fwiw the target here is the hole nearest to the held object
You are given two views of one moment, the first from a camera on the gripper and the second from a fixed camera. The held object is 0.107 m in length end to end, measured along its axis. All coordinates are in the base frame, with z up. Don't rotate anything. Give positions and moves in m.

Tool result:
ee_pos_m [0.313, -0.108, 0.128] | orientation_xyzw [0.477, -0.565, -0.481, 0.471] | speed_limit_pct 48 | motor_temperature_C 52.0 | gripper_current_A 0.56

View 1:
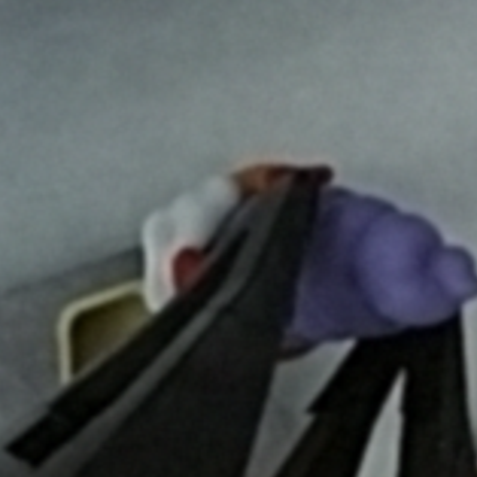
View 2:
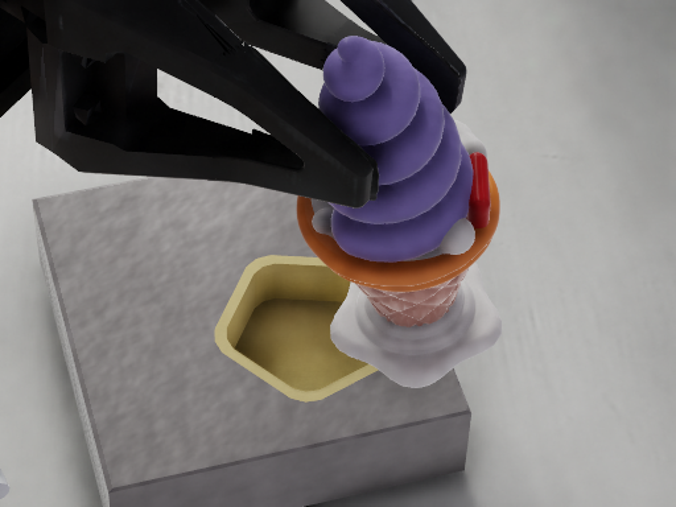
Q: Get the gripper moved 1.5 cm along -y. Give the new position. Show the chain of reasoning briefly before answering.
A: Now at [0.313, -0.108, 0.128]
Move by [0.000, -0.015, 0.000]
x: 0.313 + 0.000 = 0.313
y: -0.108 - 0.015 = -0.123
z: 0.128 + 0.000 = 0.128
Answer: [0.313, -0.123, 0.128]
